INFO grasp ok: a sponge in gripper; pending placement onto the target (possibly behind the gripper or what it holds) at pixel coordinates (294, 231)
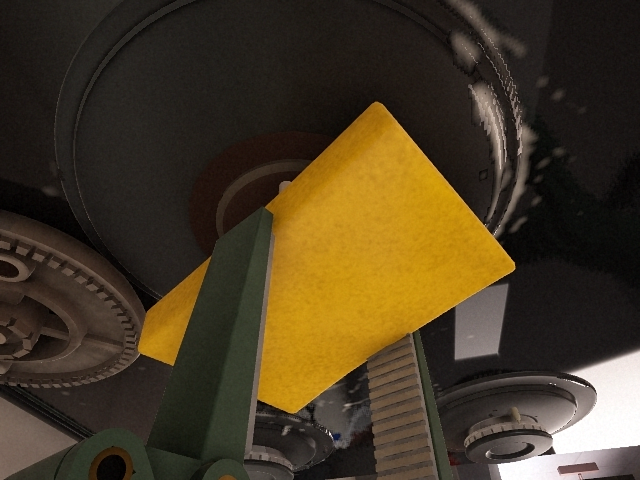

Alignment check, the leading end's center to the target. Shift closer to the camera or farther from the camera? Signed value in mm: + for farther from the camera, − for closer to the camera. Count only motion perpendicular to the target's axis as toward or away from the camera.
-4.7

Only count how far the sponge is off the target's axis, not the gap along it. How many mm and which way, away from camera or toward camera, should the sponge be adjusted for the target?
4.7 mm toward the camera.

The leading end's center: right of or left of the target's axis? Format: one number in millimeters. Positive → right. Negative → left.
10.6

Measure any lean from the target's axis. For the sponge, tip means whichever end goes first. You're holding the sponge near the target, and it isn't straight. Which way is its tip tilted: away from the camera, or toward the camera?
away

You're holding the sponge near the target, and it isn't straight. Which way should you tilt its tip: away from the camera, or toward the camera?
toward

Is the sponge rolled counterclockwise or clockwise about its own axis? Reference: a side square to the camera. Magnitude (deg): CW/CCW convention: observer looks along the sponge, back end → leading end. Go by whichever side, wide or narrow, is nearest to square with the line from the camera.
Counterclockwise, 33°

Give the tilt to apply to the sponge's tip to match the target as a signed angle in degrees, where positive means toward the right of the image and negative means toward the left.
+6°

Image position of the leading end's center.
[321, 273]

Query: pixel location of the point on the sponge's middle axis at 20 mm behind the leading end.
[329, 310]

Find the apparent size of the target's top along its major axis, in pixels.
142 px

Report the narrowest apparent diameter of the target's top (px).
106 px

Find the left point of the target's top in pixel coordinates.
[223, 232]

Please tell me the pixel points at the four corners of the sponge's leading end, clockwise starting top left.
[146, 310], [375, 97], [492, 237], [289, 377]

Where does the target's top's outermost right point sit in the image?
[366, 229]

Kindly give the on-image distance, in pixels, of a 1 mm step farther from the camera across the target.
1.7

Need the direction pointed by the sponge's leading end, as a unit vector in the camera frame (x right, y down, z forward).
[-0.15, -0.61, 0.78]

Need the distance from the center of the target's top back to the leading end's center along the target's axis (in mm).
20.3 mm

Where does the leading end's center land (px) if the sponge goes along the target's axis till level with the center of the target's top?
[319, 238]

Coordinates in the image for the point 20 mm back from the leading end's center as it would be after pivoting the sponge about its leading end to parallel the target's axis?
[323, 314]
